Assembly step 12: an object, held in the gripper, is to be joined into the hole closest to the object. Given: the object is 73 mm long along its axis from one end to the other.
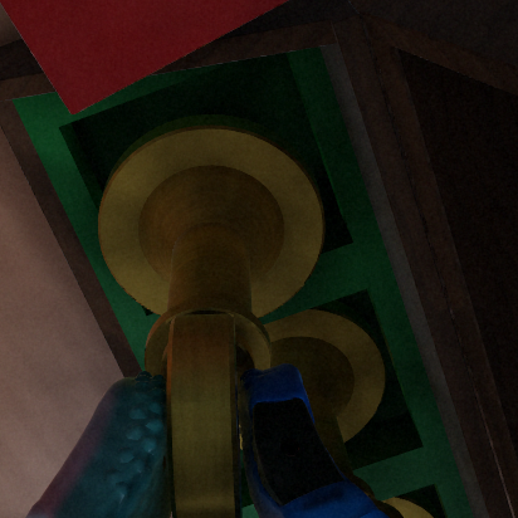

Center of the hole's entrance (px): (211, 187)
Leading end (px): (211, 216)
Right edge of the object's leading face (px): (321, 200)
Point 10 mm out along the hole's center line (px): (216, 211)
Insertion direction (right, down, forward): [-0.08, -0.42, 0.91]
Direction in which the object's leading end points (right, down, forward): [0.01, -0.41, 0.91]
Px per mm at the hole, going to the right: 5.4
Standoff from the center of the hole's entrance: 6.9 mm
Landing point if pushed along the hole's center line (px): (208, 199)
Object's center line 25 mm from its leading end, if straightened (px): (224, 288)
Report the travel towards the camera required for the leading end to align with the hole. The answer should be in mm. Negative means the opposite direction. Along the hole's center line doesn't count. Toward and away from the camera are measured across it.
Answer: 2.5
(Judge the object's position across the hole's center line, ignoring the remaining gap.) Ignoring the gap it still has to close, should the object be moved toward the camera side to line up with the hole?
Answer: Yes
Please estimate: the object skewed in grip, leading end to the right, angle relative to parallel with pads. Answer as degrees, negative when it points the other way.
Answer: 0
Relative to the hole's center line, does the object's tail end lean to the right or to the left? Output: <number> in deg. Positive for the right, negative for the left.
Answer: -5
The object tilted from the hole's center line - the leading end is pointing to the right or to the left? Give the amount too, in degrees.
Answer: 5 degrees right
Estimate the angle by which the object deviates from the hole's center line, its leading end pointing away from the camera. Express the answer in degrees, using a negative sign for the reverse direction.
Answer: 1
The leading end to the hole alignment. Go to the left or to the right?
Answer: Right
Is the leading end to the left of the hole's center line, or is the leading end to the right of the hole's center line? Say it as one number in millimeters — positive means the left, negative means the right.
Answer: 1.0
